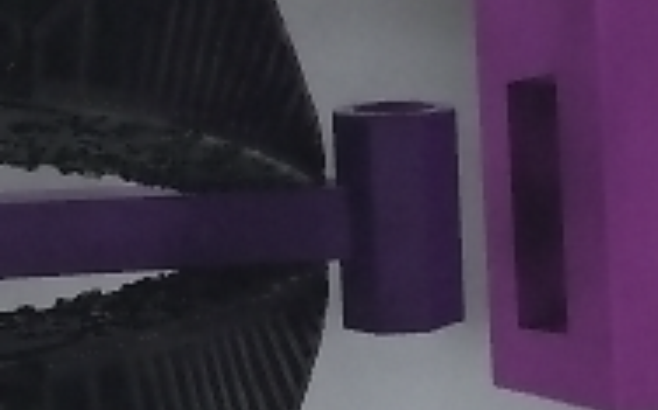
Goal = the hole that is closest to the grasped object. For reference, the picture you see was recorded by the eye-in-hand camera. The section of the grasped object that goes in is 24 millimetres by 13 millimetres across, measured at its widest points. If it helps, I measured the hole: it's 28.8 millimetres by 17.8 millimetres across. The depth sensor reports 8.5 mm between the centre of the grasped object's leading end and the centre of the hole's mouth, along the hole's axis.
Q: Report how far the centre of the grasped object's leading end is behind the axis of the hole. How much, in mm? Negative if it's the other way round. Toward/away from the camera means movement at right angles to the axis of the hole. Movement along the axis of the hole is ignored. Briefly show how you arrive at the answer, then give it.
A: Leading end at (459, 212), hole at (536, 204)
Gap along the axis ≈ 8.5 mm
Pushed straight in, it lands at (533, 208)
Its miss has a component of 3.0 px away from the viewer
Scale that way ≈ 2.79 px/mm
Offset = 3.0 / 2.79 = 1.1 mm
So: 1.1
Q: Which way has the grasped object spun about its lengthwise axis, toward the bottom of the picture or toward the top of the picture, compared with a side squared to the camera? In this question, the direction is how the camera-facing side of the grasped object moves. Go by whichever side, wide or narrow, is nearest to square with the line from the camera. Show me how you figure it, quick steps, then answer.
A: Across its leading end, its midline runs from (455, 105) to (464, 316)
Square to the camera, that would run from (454, 104) to (464, 319)
So it's rolled about 10° toward the bottom of the picture
So: Down
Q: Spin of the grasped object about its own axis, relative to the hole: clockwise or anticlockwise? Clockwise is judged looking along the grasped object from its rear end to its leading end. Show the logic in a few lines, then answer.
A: Across its leading end, its midline runs from (455, 105) to (464, 316)
Matched to the hole, that would run from (454, 104) to (464, 319)
So it's rolled about 10° clockwise
So: Clockwise
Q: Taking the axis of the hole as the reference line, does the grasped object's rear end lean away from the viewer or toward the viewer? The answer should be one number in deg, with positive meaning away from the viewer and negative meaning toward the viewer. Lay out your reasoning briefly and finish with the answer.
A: If it were straight, the grasped object would be seen about 74° from end-on
It's seen about 88° from end-on
Its rear end leans 88 - 74 = 14° away from the viewer, so its leading end points toward the viewer
So: 14
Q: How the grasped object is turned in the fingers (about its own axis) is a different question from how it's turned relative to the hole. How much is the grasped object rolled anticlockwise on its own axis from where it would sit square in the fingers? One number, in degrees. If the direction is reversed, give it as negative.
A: -11
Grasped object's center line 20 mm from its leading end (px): (271, 221)
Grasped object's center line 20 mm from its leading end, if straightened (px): (274, 222)
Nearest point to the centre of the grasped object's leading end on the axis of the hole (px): (462, 208)
